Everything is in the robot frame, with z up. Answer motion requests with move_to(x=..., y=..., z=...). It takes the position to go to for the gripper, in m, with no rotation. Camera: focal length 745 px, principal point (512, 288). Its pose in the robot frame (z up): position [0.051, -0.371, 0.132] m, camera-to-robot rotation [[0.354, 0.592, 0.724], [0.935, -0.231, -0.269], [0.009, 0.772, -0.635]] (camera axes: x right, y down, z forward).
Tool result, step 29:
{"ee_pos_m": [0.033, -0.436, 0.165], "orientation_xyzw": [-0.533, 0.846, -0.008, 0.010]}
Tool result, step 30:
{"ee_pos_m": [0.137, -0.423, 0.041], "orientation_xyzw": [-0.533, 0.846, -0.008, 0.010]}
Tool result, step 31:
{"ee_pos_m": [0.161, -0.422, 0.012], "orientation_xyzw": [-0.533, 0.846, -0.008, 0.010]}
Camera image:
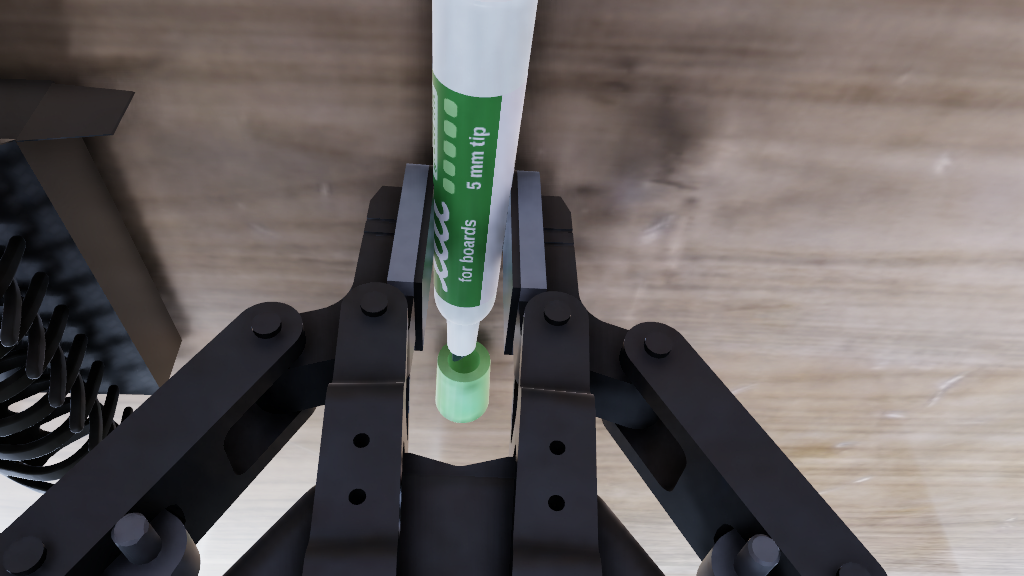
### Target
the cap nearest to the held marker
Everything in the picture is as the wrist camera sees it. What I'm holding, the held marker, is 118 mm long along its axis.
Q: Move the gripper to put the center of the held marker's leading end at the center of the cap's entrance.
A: move_to(x=0.164, y=-0.422, z=0.010)
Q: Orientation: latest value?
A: [-0.533, 0.846, -0.008, 0.010]
